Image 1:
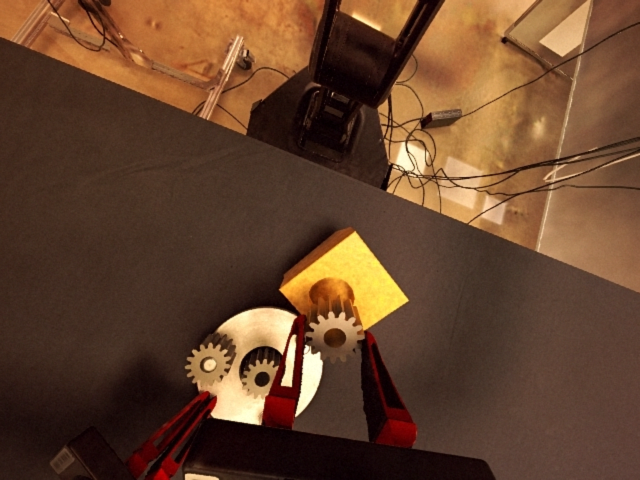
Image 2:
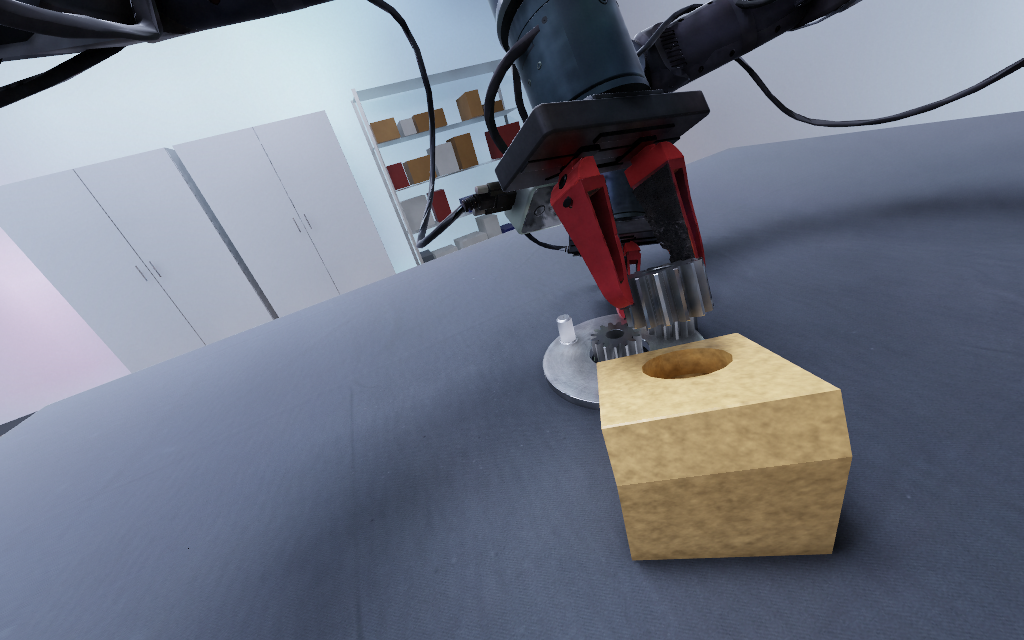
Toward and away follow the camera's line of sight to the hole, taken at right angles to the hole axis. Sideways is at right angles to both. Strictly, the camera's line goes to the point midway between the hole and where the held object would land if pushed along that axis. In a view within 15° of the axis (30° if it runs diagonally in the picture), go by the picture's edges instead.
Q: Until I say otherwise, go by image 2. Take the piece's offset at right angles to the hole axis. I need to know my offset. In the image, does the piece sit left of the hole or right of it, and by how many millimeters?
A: Left of it, 2.5 mm
